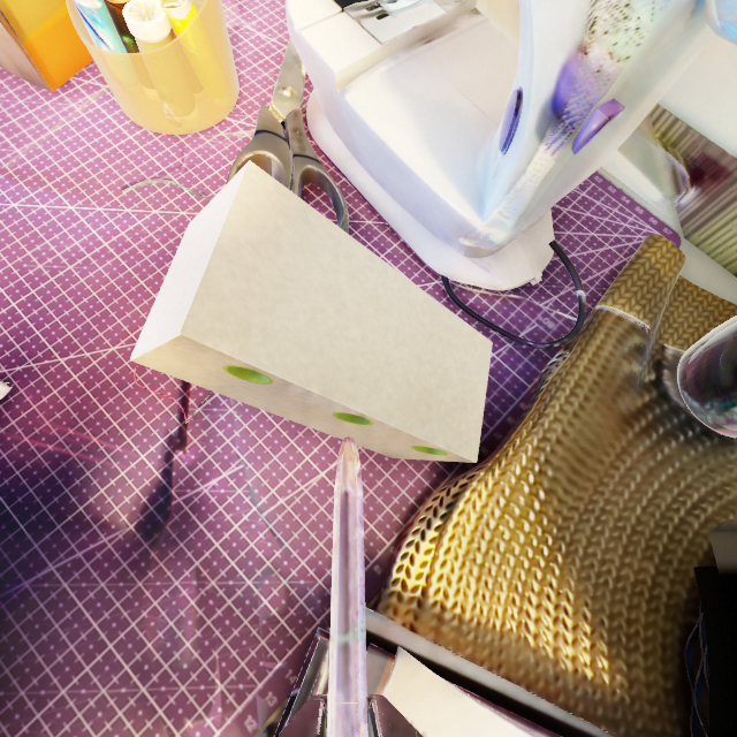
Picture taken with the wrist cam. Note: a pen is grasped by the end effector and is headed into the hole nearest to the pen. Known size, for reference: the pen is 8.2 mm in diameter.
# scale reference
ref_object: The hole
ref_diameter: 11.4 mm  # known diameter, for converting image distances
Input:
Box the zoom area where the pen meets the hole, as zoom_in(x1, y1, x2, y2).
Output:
zoom_in(260, 390, 410, 540)
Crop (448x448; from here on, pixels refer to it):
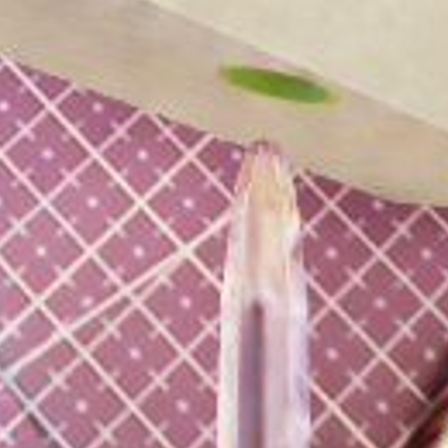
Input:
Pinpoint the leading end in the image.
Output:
(265, 139)
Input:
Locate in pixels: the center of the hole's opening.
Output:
(278, 85)
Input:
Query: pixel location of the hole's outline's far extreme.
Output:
(275, 96)
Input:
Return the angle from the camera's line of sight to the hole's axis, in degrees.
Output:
78 deg
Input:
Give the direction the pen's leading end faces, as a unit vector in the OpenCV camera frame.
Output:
[-0.03, -0.76, 0.65]
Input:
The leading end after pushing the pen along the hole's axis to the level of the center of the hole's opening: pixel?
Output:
(277, 85)
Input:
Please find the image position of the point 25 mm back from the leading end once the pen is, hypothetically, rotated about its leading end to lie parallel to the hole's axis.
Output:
(207, 387)
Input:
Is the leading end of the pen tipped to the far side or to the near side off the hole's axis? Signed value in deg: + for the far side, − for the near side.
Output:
22
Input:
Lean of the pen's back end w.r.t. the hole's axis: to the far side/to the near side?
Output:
near side
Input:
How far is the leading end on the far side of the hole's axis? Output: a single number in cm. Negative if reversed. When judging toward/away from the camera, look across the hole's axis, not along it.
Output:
0.0
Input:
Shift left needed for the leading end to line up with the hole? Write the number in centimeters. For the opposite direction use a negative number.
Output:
0.0
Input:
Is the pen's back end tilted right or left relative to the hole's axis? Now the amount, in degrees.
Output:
right, 11 deg
